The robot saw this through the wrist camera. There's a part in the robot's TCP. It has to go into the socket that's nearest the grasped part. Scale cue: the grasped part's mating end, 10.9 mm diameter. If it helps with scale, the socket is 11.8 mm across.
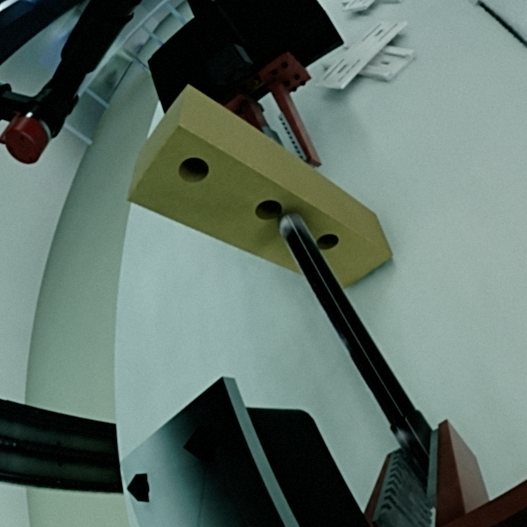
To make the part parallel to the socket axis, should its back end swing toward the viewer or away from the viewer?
toward
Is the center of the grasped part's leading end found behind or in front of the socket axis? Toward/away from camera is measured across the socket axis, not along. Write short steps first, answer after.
Leading end at (288, 220), socket at (268, 210)
Gap along the axis ≈ 3.6 mm
Pushed straight in, it lands at (287, 214)
Its miss has a component of 8.1 px away from the viewer
Scale that way ≈ 1.6 px/mm
Offset = 8.1 / 1.6 = 5.1 mm
=> behind
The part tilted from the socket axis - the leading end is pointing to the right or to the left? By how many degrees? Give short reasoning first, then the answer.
Leading end at (288, 220)
50 mm back along its center line: (339, 311)
If it were straight, that would be at (310, 317)
The difference has a component of 30.3 px to the right
At about 2.67 px/mm, that's 30.3 / 2.67 = 11.3 mm
Its back end leans asin(11.3 / 50) = 13° that way, so its leading end points to the left
=> left, 13 degrees
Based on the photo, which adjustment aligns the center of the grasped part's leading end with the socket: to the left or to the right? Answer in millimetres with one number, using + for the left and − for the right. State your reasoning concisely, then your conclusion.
Leading end at (288, 220), socket at (268, 210)
Gap along the axis ≈ 3.6 mm
Pushed straight in, it lands at (287, 214)
Its miss has a component of 17.4 px to the right
Scale that way ≈ 2.25 px/mm
Offset = 17.4 / 2.25 = 7.7 mm
=> 7.7
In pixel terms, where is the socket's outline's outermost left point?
(255, 213)
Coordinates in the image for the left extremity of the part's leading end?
(277, 224)
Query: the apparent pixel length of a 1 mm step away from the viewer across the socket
1.6
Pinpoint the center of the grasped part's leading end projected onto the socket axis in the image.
(269, 216)
